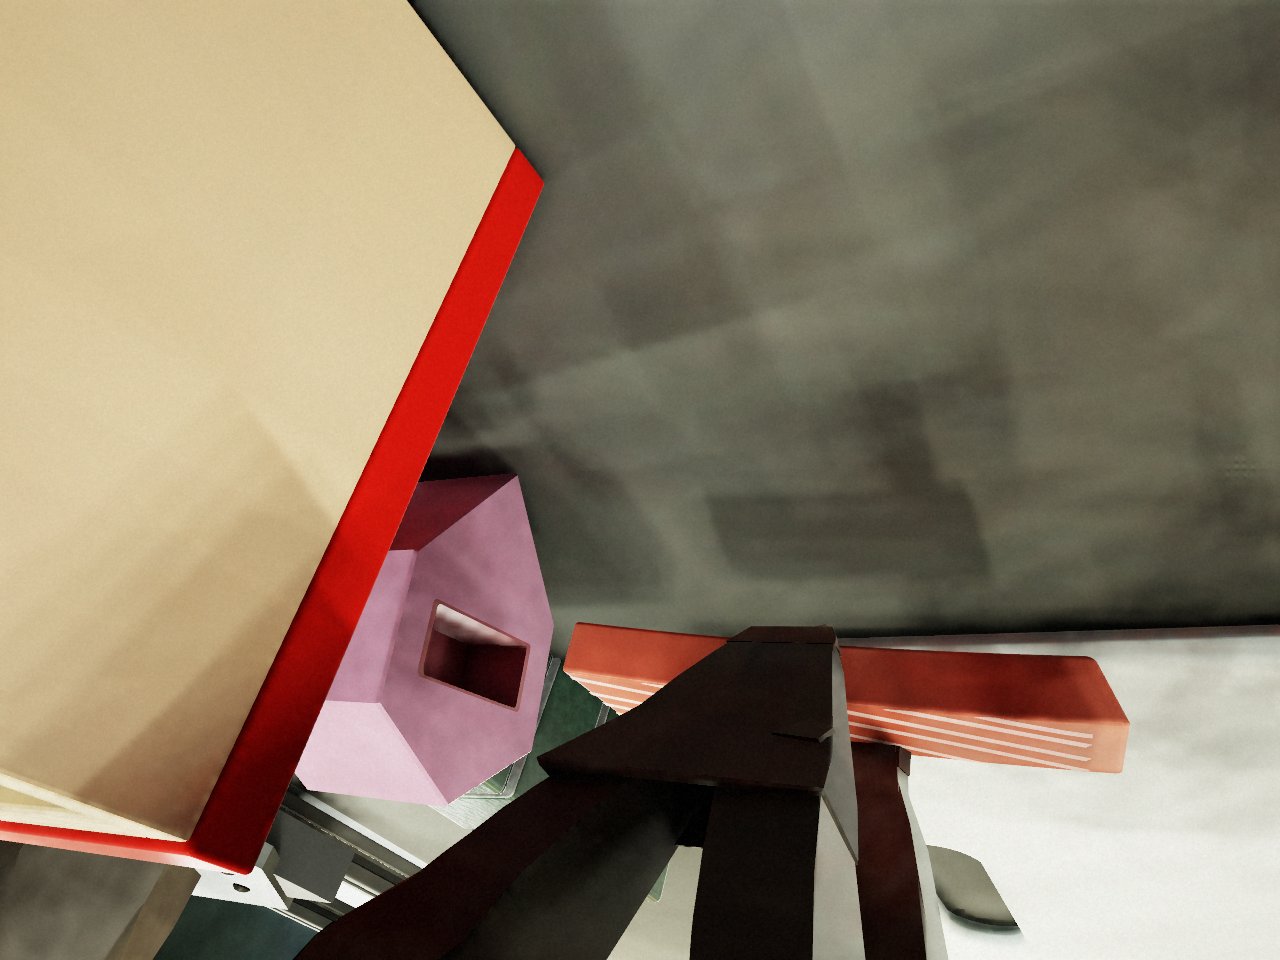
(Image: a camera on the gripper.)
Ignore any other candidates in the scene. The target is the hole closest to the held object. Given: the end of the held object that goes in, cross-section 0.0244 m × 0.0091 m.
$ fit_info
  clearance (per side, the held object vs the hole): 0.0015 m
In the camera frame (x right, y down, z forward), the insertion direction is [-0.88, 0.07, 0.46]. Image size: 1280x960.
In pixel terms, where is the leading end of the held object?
(597, 671)
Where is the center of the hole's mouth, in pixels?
(479, 658)
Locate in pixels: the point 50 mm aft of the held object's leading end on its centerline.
(897, 700)
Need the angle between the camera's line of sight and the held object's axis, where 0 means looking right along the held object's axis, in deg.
62°
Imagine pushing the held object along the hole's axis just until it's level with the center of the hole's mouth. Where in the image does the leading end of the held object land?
(493, 667)
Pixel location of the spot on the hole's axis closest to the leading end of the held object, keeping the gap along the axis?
(584, 661)
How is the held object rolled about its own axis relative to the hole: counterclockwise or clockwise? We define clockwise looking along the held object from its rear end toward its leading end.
Clockwise
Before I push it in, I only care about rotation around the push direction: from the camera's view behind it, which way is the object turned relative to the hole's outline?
Clockwise
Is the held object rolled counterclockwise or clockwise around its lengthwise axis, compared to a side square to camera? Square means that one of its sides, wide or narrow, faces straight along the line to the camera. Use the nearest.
Clockwise
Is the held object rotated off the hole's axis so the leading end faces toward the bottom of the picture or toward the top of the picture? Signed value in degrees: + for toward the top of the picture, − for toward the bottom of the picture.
3
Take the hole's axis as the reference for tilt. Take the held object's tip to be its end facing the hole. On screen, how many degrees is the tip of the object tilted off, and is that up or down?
3°, up
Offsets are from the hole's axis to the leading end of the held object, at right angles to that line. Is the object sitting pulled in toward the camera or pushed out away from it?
Pushed out away from the camera, 4 mm.
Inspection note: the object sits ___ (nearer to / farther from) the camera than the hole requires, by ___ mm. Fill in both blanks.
Farther from, 4 mm
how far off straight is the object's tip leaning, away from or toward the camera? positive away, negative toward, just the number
-2°
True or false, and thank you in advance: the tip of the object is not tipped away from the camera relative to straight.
True
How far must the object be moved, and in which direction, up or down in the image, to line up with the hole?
2 mm up
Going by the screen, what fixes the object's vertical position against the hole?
Bring it higher
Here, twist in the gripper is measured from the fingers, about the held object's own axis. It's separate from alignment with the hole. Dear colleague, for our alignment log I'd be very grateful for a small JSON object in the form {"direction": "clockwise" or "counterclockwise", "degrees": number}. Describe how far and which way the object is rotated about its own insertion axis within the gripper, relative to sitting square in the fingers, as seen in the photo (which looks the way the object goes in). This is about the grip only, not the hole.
{"direction": "counterclockwise", "degrees": 20}
